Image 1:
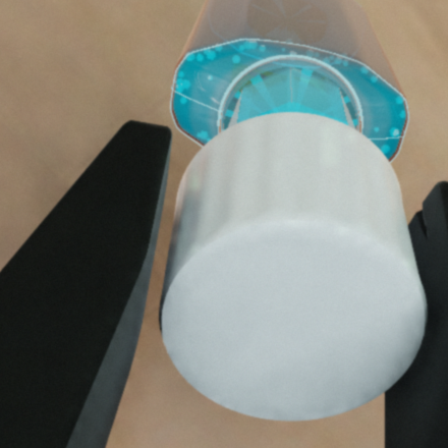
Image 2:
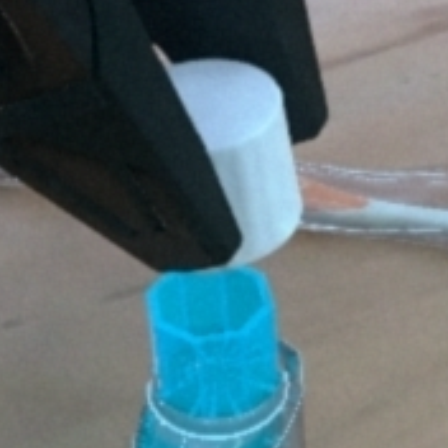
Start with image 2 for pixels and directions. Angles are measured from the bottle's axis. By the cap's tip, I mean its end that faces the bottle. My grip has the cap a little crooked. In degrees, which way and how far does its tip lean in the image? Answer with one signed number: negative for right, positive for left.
-5°
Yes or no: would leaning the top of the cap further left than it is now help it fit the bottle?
no
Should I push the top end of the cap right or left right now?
Right
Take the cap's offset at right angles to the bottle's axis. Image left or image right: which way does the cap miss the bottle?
Image right
